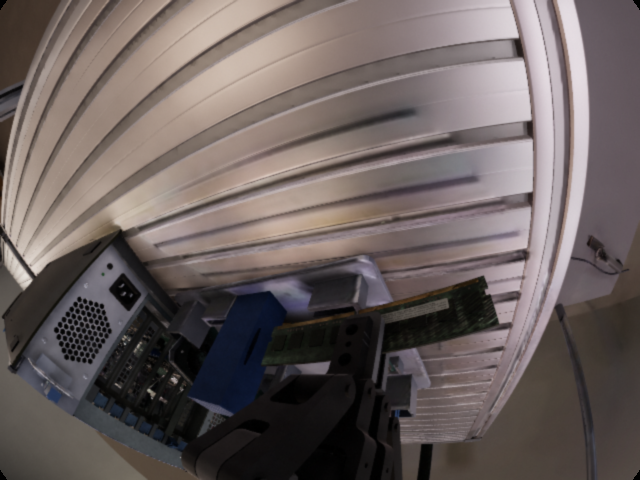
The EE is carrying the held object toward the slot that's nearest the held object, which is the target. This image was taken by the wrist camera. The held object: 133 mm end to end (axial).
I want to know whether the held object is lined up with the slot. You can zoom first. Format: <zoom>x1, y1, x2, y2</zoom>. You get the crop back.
<zoom>230, 230, 470, 470</zoom>
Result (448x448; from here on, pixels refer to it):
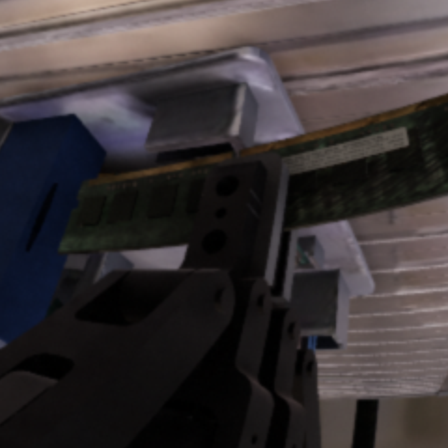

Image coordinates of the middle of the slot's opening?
(42,215)

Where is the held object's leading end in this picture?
(71,216)

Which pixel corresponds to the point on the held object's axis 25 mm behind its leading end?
(129,209)

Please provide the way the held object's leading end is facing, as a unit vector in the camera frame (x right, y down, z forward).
[-0.85, 0.31, 0.43]

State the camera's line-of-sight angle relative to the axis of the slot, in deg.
47

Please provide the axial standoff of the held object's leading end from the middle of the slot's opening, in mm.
14.1

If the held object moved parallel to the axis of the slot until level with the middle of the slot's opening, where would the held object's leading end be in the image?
(42,216)

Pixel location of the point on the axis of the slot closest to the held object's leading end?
(71,215)

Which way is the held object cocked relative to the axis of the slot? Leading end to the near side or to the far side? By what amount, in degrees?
2° to the far side

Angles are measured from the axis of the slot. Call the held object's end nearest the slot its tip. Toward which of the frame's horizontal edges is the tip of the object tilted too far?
Toward the bottom edge
